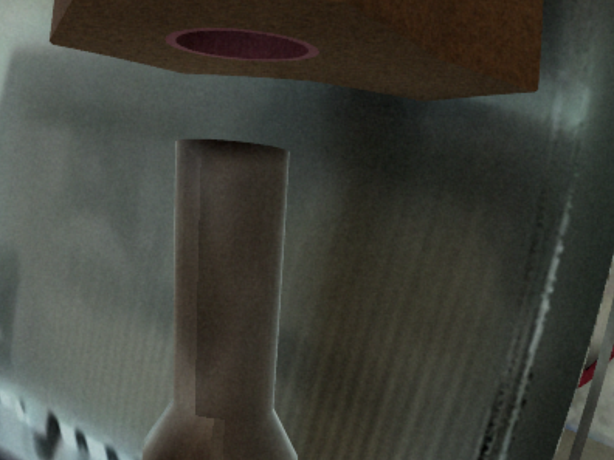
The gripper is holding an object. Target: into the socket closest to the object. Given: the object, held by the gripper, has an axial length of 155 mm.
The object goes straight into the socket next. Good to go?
Not yet. Tilt the object's rear end 3° further from the camera, pivoting on its leading end. Move the object 2 mm further from the camera. Then slide it straight in.
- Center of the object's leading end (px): (233, 143)
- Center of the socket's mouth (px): (242, 45)
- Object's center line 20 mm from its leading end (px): (221, 277)
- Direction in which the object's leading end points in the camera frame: [0.09, -0.97, -0.22]
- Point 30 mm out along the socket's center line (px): (224, 240)
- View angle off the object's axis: 83°
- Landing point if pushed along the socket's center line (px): (242, 42)
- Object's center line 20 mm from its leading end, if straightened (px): (221, 277)
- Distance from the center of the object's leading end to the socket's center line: 2 mm
